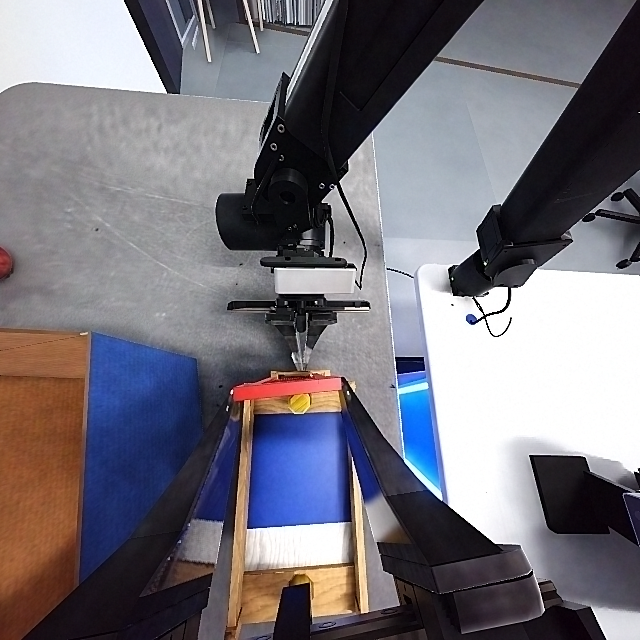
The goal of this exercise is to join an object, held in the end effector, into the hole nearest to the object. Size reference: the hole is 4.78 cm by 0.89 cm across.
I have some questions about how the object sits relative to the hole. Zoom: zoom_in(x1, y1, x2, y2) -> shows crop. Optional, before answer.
zoom_in(230, 320, 360, 450)
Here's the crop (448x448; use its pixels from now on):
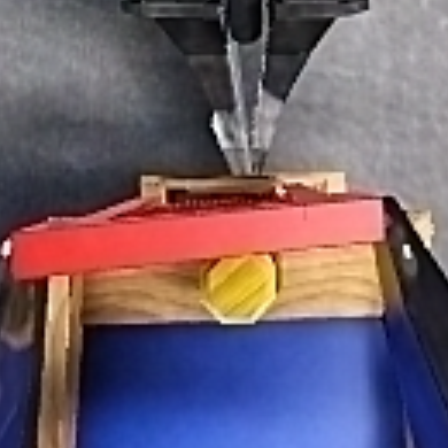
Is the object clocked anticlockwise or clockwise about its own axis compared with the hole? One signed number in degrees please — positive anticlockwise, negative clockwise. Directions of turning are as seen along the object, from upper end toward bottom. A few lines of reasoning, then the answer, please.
Across its bottom, its midline runs from [143, 209] to [295, 194]
Matched to the hole, that would run from [143, 204] to [296, 200]
So it's rolled about 4° anticlockwise
=> 4
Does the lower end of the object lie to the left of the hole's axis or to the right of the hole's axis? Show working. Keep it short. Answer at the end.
Bottom at [220, 202], hole at [243, 198]
Gap along the axis ≈ 8.4 mm
Pushed straight in, it lands at [221, 203]
Its miss has a component of 21.4 px to the left
Scale that way ≈ 3.34 px/mm
Offset = 21.4 / 3.34 = 6.4 mm
=> left
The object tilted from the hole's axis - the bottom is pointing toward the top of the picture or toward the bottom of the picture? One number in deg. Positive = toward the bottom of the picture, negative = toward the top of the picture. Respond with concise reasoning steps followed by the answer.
Bottom at [220, 202]
50 mm back along its center line: [214, 214]
If it were straight, that would be at [209, 194]
The difference has a component of 20.1 px toward the bottom of the picture
At about 4.63 px/mm, that's 20.1 / 4.63 = 4.3 mm
Its upper end leans asin(4.3 / 50) = 5° that way, so its bottom points toward the top of the picture
=> -5
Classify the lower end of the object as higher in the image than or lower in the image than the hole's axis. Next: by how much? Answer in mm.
1.4 mm lower
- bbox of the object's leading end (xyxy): [143, 186, 296, 218]
